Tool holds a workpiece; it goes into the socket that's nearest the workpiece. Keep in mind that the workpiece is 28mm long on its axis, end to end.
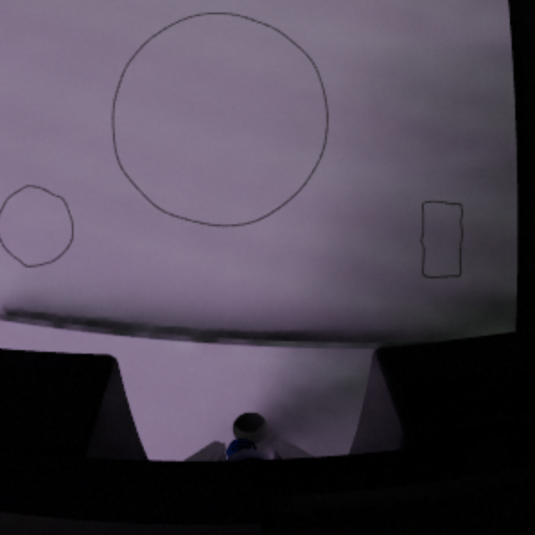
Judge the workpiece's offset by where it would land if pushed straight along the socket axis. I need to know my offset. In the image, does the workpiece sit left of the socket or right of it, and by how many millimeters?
Left of it, 2.3 mm

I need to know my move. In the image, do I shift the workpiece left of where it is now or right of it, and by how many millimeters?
Right of it, 2.3 mm

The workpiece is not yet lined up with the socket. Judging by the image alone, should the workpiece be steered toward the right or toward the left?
Toward the right

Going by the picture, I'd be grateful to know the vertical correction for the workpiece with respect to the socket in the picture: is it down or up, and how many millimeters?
Up, 5.9 mm

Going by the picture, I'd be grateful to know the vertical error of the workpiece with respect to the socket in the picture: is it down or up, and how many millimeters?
Down, 5.9 mm
